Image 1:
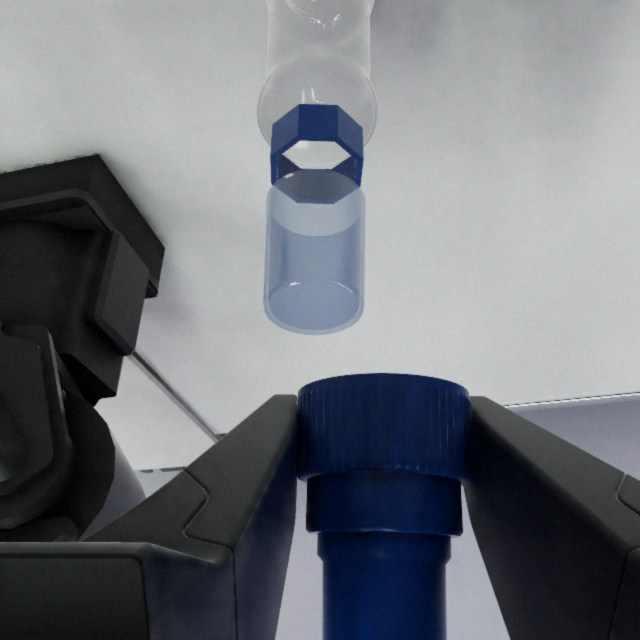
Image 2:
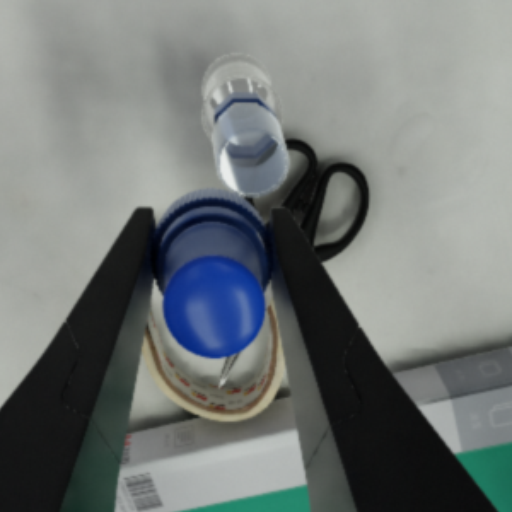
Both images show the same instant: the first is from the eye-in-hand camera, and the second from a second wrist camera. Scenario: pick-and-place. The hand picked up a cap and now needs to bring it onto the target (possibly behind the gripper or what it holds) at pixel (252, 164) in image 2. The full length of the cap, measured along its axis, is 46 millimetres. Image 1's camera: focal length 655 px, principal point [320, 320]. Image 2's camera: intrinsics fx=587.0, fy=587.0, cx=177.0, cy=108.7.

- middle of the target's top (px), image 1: [313, 310]
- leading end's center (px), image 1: [382, 394]
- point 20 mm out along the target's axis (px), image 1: [311, 400]
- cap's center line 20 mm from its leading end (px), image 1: [383, 521]
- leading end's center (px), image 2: [211, 244]
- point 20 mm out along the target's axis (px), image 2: [258, 190]
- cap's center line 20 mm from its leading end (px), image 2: [212, 267]
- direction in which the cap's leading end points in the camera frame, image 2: [0.05, -0.01, 1.00]
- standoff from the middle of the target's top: 25 mm
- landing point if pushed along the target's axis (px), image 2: [211, 205]
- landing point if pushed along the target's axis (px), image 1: [377, 273]

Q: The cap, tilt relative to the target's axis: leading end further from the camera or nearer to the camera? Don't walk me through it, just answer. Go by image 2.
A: further

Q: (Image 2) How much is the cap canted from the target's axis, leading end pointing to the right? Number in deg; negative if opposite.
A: -2

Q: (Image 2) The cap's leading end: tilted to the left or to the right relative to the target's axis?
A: left

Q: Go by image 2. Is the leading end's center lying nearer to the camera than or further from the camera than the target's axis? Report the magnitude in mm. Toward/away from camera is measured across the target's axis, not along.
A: further, 11 mm

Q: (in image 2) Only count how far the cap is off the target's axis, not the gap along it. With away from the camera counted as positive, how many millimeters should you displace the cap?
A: -11 mm
